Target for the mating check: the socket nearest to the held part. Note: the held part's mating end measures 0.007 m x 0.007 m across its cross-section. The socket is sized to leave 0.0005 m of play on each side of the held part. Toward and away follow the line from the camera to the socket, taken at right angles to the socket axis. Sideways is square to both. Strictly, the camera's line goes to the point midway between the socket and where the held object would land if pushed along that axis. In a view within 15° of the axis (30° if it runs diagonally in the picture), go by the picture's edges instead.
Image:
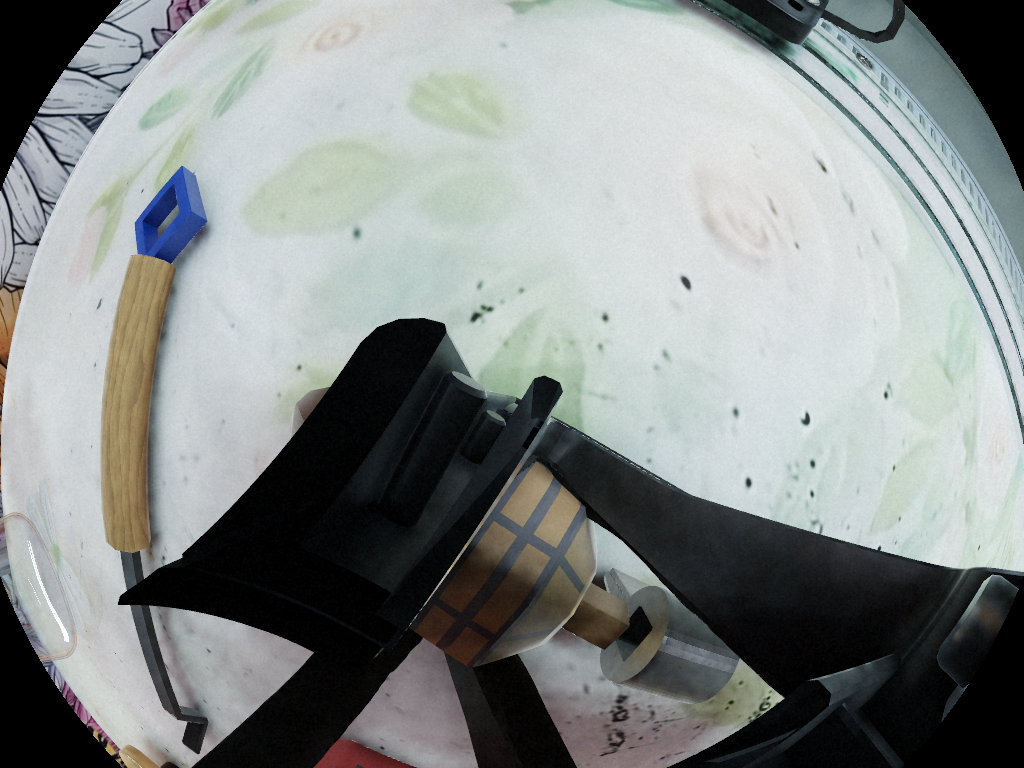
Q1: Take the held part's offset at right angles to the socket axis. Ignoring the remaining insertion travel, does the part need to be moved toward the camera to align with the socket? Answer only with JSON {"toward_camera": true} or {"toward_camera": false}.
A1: {"toward_camera": true}
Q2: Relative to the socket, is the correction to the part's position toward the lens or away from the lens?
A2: Toward the lens
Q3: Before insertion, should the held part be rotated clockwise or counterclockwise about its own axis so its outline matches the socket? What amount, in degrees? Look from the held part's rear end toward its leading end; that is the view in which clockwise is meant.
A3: counterclockwise, 9 deg
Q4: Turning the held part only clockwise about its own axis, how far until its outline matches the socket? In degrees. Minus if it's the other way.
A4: -9
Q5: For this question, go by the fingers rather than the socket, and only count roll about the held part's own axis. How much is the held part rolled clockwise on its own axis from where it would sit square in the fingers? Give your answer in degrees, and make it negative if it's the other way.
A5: -1
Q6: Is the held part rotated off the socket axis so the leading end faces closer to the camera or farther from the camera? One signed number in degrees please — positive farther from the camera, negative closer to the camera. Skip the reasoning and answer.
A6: -6
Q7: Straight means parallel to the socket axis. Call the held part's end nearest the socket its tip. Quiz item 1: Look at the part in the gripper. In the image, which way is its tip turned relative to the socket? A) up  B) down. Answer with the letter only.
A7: B
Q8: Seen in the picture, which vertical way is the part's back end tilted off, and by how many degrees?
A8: Up, 5°
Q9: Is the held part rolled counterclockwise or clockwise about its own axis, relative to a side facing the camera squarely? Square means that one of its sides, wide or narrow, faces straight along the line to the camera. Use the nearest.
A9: clockwise
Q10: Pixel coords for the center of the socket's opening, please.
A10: [632, 633]
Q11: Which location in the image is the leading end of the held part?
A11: [617, 626]
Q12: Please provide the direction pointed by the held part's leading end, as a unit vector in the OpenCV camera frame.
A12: [0.83, 0.52, -0.19]
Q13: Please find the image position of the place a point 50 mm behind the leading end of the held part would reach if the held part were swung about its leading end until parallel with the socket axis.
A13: [359, 484]
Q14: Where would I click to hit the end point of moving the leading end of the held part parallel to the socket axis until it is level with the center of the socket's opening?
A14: [626, 630]
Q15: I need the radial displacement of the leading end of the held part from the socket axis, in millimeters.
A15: 2 mm
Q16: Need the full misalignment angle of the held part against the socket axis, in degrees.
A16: 8 deg
